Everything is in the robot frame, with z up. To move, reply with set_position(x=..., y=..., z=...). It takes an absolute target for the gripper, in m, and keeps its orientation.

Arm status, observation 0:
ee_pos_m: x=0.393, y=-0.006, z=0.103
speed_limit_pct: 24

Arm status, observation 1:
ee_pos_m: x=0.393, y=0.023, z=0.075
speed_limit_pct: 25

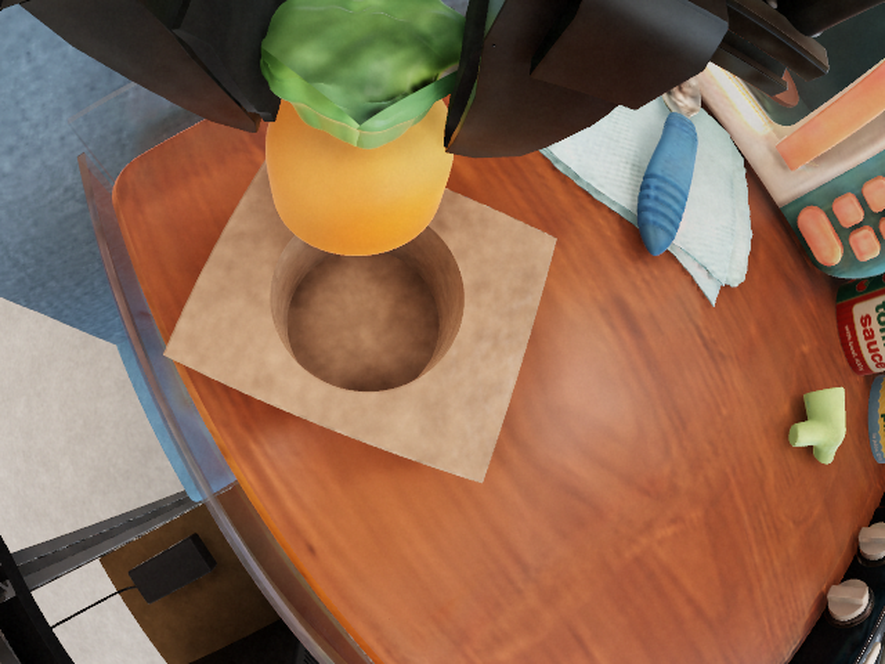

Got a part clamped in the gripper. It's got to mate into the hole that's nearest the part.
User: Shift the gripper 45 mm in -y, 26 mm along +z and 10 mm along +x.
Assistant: set_position(x=0.403, y=-0.022, z=0.101)
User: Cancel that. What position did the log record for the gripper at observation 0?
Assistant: x=0.393, y=-0.006, z=0.103
